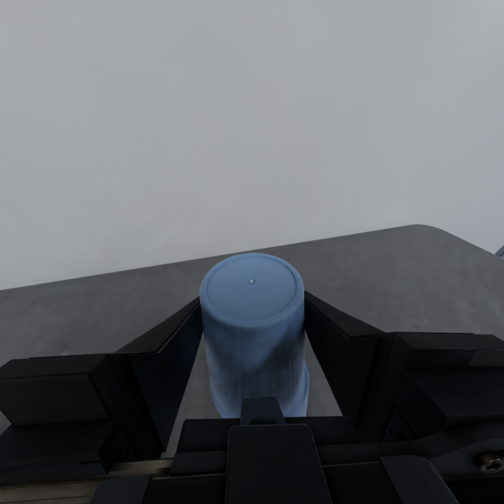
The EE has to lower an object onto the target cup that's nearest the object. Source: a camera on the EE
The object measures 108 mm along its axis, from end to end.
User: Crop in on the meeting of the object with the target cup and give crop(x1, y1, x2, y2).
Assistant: crop(130, 220, 350, 440)
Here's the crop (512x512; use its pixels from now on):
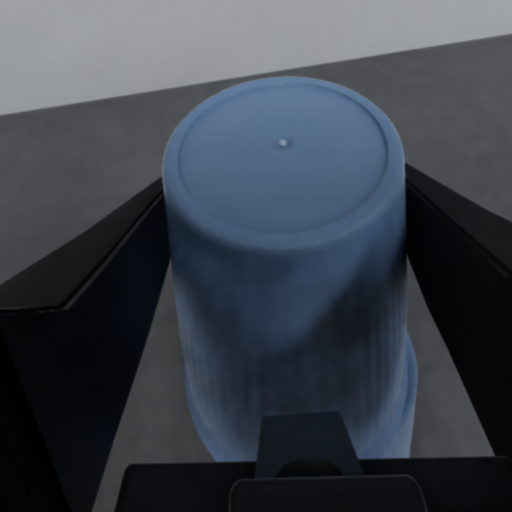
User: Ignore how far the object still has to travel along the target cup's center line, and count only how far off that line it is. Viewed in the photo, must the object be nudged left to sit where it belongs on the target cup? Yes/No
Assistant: No
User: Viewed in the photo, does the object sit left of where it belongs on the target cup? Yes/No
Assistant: Yes
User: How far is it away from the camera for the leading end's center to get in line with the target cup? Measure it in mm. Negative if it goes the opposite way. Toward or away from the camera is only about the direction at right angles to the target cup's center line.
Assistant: 3.6
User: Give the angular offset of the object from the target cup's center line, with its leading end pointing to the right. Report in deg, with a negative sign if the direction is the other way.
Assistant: 1.1
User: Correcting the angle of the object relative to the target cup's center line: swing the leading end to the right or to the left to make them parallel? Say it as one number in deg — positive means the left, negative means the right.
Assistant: 1.1
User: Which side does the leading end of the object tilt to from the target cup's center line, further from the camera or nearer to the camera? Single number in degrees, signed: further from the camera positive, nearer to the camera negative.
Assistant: -3.9
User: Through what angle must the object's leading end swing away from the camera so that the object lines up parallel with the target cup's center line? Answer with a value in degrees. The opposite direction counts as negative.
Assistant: 3.9
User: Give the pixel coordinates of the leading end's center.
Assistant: (295, 345)
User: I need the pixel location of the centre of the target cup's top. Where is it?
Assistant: (345, 353)
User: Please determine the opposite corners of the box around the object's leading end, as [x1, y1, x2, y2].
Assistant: [185, 246, 406, 500]
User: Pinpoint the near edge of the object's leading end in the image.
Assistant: (277, 499)
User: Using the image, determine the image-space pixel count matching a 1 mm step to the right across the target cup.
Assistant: 2.5
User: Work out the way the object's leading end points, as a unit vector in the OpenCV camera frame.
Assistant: [0.04, 0.83, 0.56]
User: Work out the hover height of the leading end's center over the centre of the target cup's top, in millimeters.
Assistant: 12.0 mm
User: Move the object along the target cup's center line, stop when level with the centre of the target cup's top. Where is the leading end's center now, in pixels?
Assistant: (295, 356)
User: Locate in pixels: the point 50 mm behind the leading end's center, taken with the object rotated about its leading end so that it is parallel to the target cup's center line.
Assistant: (292, 285)
